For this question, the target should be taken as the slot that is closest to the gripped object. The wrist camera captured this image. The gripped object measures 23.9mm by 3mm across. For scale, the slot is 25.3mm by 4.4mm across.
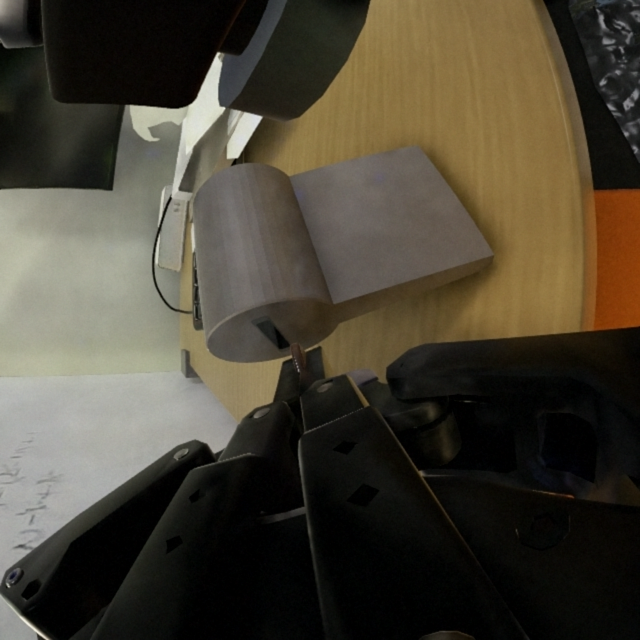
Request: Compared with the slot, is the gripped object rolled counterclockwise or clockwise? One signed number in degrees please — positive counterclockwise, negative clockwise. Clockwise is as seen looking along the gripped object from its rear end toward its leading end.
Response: 0
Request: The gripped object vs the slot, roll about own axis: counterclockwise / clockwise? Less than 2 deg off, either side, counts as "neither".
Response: neither
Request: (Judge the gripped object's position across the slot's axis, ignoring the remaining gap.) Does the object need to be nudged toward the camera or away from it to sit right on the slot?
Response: Toward it
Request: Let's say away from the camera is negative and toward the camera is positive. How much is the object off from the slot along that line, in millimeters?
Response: -2.9 mm
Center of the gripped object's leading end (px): [300, 351]
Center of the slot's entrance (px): [274, 336]
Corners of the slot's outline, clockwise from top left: [255, 324], [269, 319], [291, 346], [279, 349]
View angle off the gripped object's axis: 70 deg
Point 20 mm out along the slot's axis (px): [289, 395]
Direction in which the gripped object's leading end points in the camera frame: [-0.28, -0.87, 0.42]
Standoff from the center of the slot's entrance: 6.4 mm
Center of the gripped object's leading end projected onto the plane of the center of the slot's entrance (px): [296, 334]
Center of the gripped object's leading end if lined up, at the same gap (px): [279, 354]
